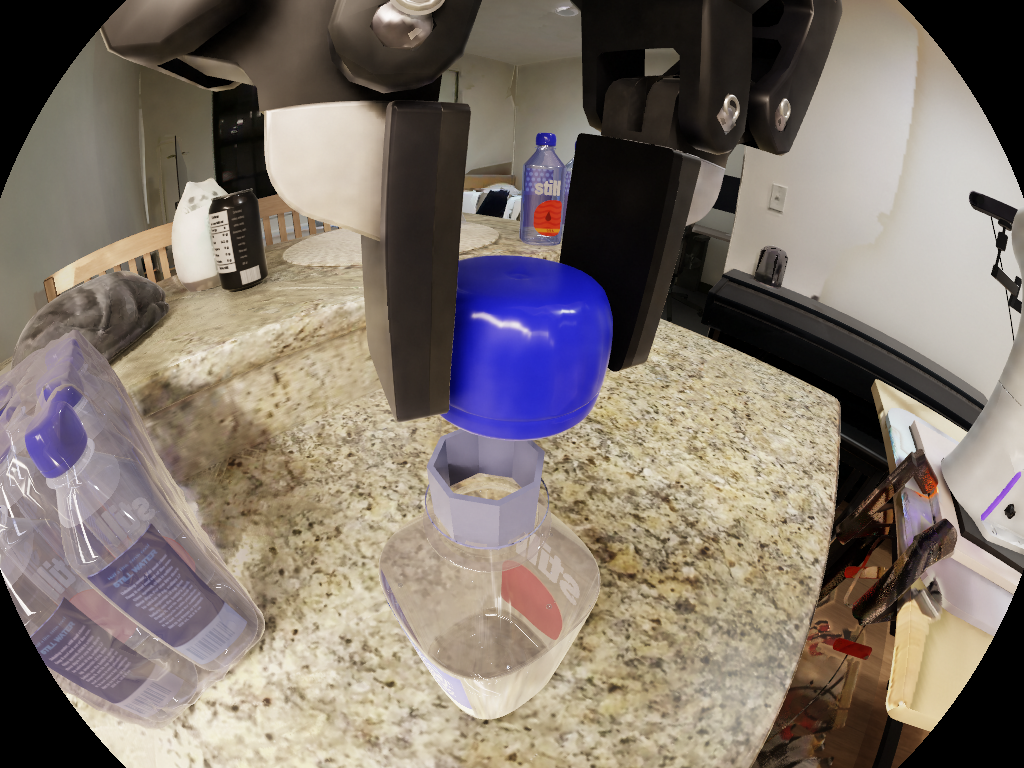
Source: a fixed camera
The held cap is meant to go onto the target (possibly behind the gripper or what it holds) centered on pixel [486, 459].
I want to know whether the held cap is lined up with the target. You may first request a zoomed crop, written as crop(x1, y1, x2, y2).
crop(280, 160, 660, 540)
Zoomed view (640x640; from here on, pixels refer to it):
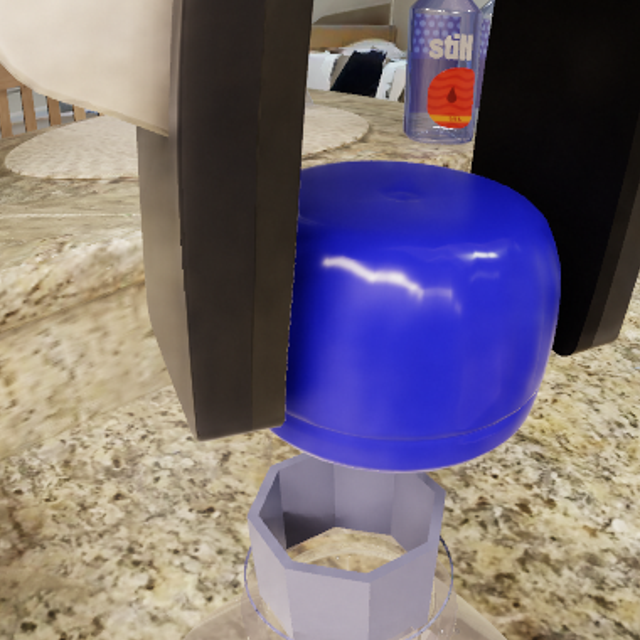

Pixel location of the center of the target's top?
[348, 504]

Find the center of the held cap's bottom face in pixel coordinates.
[387, 379]

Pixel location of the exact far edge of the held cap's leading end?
[386, 309]

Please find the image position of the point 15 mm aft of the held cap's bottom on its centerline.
[398, 248]

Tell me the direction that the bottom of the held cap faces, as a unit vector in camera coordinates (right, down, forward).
[-0.07, 0.82, 0.56]

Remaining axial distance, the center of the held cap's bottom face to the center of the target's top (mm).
21.8 mm

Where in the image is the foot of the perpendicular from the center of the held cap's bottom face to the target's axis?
[349, 362]

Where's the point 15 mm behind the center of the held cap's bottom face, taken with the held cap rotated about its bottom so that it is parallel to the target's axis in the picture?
[393, 246]

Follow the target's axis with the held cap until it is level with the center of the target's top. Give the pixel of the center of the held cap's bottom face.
[380, 522]

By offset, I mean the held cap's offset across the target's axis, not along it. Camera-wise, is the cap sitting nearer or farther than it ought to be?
nearer

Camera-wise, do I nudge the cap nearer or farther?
farther

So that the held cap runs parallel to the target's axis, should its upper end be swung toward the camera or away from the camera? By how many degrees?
1° away

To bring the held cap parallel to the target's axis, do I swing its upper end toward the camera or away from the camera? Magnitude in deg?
1° away

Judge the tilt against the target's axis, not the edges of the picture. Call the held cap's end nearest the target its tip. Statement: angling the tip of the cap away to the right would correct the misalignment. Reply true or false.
true

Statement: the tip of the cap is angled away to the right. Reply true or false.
false
